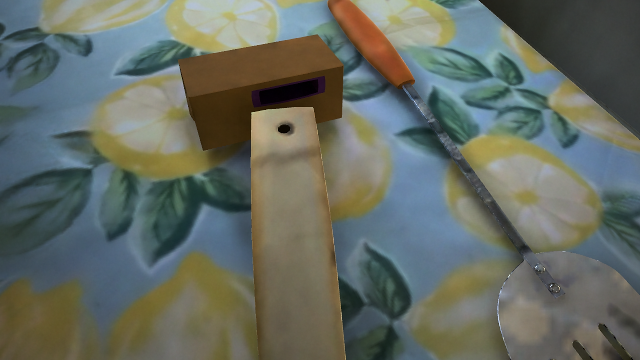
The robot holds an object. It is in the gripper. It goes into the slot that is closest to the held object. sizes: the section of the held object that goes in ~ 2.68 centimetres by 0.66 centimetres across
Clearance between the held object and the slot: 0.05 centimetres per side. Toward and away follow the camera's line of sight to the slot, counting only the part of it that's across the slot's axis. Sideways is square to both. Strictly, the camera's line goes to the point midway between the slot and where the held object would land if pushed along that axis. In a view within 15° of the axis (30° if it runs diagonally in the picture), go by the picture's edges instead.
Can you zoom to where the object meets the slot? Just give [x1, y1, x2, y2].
[160, 70, 450, 360]
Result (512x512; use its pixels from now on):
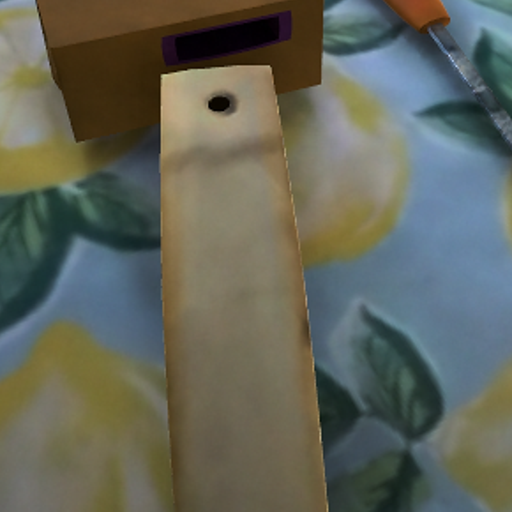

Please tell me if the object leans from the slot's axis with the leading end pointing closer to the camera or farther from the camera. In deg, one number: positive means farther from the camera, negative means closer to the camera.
-1.8

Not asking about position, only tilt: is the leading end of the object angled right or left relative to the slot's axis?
Right

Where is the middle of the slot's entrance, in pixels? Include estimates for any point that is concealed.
[228, 39]

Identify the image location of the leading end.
[214, 75]

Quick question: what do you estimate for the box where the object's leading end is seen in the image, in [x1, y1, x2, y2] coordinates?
[161, 61, 266, 88]

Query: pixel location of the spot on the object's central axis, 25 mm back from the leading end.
[221, 152]

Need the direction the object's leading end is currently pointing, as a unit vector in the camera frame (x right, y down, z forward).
[-0.12, -0.78, 0.62]

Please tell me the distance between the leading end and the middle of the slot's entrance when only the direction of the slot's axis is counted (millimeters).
13.0

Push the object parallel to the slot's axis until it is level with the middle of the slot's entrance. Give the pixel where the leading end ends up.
[199, 47]
